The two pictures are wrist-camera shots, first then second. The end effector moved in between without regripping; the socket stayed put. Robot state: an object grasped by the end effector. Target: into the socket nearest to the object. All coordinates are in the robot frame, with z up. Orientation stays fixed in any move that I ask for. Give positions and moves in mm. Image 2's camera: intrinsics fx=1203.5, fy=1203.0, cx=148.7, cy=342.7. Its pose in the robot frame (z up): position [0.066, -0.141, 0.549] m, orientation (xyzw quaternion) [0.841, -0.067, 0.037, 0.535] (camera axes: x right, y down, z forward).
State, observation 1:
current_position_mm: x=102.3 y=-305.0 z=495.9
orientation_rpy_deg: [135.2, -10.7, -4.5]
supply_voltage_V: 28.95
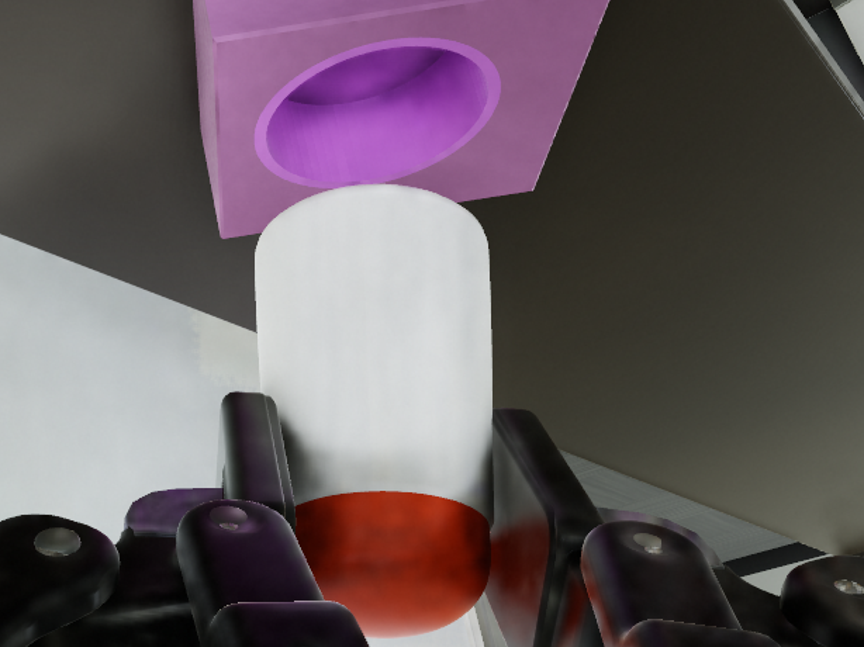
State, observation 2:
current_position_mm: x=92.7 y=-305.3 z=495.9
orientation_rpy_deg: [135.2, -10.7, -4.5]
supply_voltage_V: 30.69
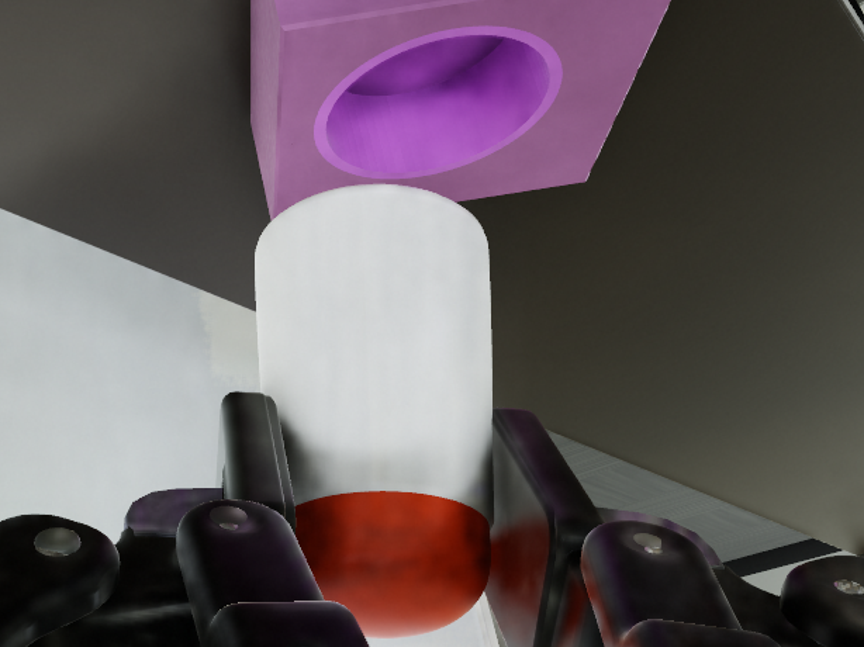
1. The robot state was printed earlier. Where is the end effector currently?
x=92.7 y=-305.3 z=495.9

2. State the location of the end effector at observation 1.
x=102.3 y=-305.0 z=495.9
